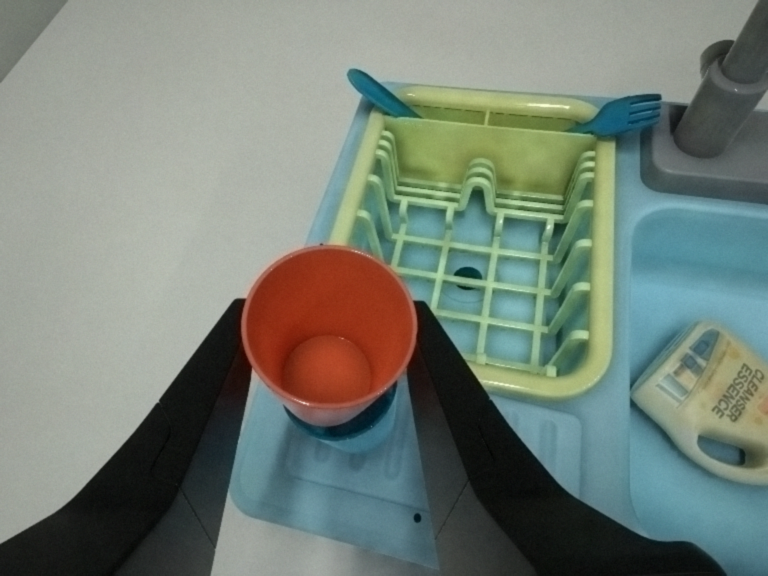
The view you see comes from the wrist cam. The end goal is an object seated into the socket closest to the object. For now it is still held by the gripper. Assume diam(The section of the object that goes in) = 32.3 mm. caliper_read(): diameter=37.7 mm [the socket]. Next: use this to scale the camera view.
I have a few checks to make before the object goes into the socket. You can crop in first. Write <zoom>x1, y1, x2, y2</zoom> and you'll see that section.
<zoom>210, 250, 450, 490</zoom>
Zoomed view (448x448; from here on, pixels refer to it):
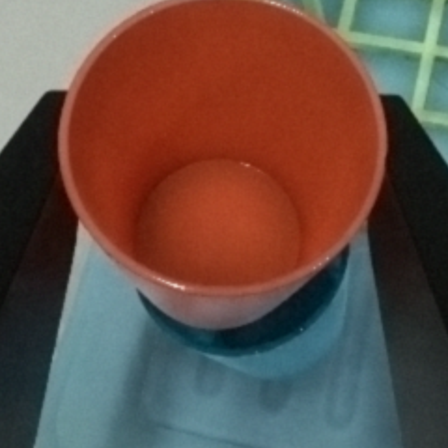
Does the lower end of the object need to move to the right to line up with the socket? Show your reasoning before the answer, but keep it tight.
Bottom at (218, 240), socket at (239, 242)
Gap along the axis ≈ 7.5 mm
Pushed straight in, it lands at (226, 253)
Its miss has a component of 12.0 px to the left
Scale that way ≈ 5.37 px/mm
Offset = 12.0 / 5.37 = 2.2 mm
Final answer: Yes
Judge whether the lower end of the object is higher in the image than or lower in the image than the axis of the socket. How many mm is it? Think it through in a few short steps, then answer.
Bottom at (218, 240), socket at (239, 242)
Gap along the axis ≈ 7.5 mm
Pushed straight in, it lands at (226, 253)
Its miss has a component of 10.9 px toward the bottom of the picture
Scale that way ≈ 5.29 px/mm
Offset = 10.9 / 5.29 = 2.1 mm
Final answer: Lower, 2.1 mm
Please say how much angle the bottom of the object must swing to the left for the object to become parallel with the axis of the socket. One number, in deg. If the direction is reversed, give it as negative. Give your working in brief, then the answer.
Bottom at (218, 240)
50 mm back along its center line: (226, 140)
If it were straight, that would be at (139, 120)
The difference has a component of 85.2 px to the right
At about 7.66 px/mm, that's 85.2 / 7.66 = 11.1 mm
Its top leans asin(11.1 / 50) = 13° that way, so its bottom points to the left
Final answer: -13
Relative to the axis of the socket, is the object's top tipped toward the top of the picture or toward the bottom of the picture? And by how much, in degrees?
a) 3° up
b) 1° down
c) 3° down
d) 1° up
c
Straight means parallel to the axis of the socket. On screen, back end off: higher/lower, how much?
Lower, 3°
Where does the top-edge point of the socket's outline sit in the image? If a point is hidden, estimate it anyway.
(243, 146)
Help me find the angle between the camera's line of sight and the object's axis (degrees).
15°
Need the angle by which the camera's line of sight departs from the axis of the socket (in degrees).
21°
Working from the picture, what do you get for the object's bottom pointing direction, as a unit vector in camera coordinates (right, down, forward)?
[-0.12, 0.42, 0.90]
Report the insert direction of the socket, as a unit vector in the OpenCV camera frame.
[0.10, 0.47, 0.88]
